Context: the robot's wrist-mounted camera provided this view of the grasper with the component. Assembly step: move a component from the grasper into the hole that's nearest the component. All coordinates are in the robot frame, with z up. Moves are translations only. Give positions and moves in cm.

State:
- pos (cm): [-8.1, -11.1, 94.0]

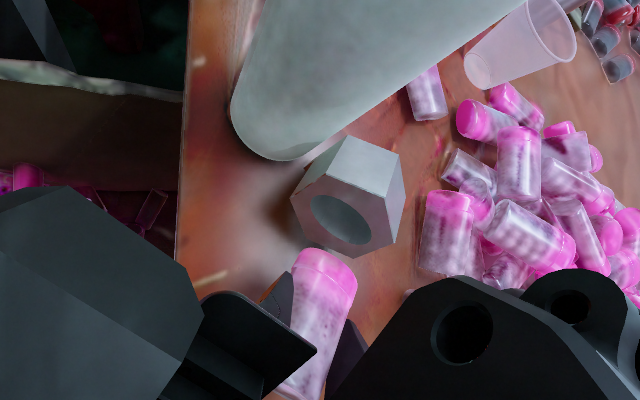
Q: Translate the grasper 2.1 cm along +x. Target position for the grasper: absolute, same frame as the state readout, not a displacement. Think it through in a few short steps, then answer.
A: Now at [-8.1, -11.1, 94.0]
Move by [2.1, 0.0, 0.0]
x: -8.1 + 2.1 = -6.0
y: -11.1 + 0.0 = -11.1
z: 94.0 + 0.0 = 94.0
Final answer: [-6.0, -11.1, 94.0]
